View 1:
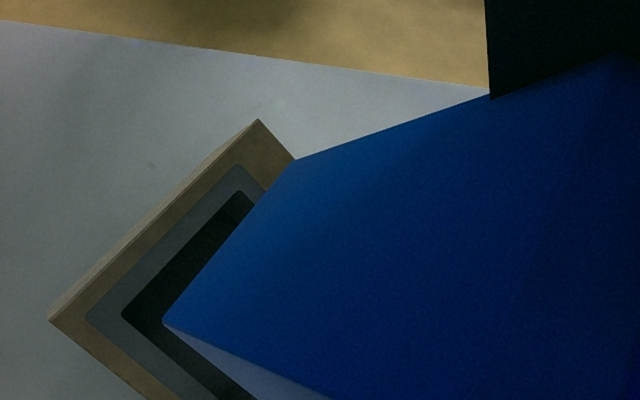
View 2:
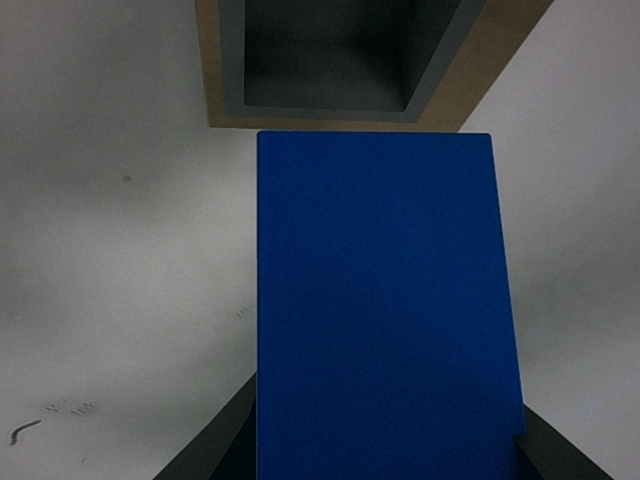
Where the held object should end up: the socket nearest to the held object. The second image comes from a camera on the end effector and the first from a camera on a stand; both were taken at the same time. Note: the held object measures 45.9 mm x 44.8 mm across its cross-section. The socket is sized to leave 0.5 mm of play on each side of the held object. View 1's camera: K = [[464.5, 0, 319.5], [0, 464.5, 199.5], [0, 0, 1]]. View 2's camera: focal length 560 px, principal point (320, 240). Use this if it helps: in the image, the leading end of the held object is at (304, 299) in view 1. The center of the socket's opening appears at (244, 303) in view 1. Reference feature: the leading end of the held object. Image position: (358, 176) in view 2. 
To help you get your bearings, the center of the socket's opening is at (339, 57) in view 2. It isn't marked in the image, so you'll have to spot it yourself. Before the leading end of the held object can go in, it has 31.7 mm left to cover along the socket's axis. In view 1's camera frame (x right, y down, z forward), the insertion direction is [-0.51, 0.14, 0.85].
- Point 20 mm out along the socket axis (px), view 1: (274, 306)
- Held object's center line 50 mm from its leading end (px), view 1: (495, 327)
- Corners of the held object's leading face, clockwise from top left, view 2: (256, 129), (493, 132), (427, 208), (259, 208)
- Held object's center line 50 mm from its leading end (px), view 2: (369, 407)
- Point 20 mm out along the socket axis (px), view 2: (343, 130)
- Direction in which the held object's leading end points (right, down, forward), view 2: [-0.03, -0.96, 0.26]
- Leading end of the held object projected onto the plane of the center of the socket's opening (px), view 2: (350, 57)
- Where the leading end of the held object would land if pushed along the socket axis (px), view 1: (250, 294)
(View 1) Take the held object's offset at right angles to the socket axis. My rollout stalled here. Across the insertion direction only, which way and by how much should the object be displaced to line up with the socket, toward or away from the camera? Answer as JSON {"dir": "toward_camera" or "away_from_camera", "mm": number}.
{"dir": "toward_camera", "mm": 1.5}
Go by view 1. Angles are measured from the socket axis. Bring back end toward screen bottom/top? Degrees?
Toward screen top, 2°
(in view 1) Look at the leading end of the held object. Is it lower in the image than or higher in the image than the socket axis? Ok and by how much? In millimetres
Higher, 2.4 mm
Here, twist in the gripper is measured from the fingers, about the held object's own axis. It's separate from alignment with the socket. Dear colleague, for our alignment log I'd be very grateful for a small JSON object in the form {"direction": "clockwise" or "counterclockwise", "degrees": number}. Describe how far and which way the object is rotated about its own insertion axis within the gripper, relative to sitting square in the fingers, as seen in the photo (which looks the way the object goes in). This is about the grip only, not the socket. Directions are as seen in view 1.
{"direction": "clockwise", "degrees": 11}
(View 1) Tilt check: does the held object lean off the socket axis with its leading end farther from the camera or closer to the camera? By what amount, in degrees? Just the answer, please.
Closer, 3°
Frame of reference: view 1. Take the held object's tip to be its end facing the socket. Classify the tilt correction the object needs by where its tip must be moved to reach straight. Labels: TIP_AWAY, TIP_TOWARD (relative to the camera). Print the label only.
TIP_AWAY
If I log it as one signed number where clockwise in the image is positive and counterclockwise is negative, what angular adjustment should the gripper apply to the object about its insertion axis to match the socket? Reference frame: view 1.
3°
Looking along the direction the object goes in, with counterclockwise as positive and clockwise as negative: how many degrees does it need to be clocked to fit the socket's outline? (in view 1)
-3°
